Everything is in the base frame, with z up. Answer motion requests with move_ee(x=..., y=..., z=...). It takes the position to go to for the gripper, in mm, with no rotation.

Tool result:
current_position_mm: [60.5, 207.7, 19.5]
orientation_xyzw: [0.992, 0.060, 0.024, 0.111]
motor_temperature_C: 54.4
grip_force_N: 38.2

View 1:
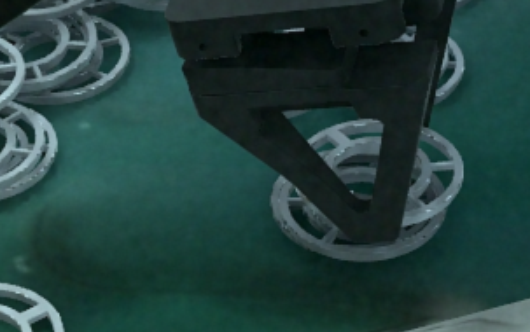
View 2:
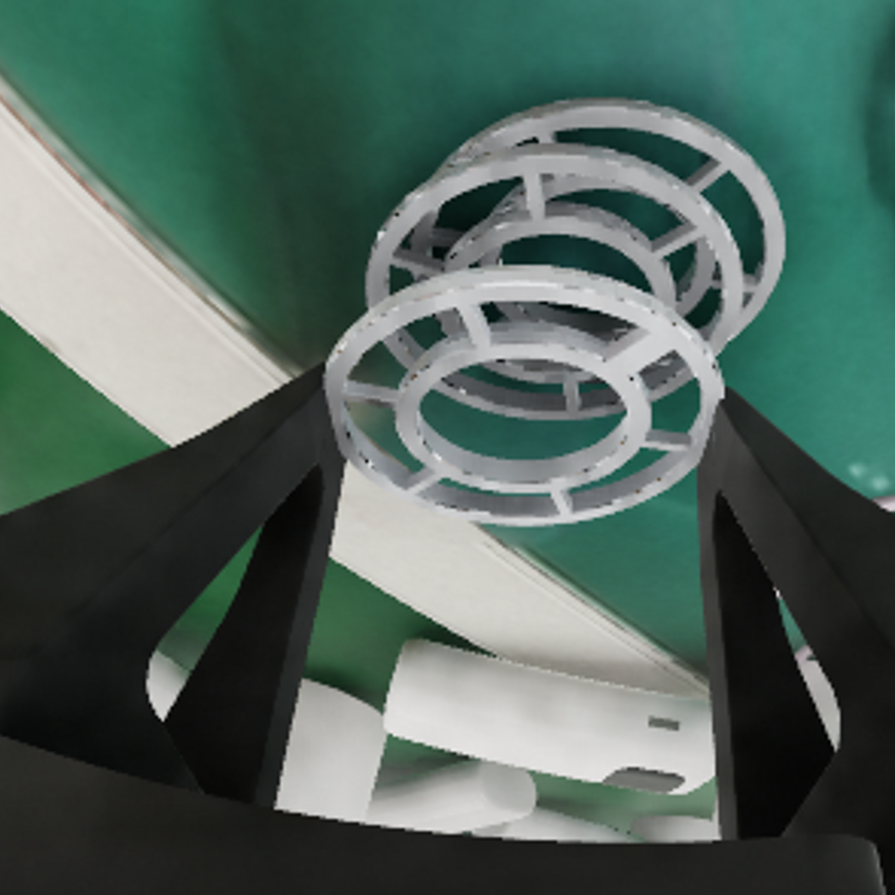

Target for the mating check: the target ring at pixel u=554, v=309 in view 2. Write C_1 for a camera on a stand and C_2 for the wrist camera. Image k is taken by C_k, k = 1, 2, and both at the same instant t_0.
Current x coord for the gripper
60.5 mm
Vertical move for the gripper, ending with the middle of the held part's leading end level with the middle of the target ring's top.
move_ee(x=60.5, y=207.7, z=7.4)
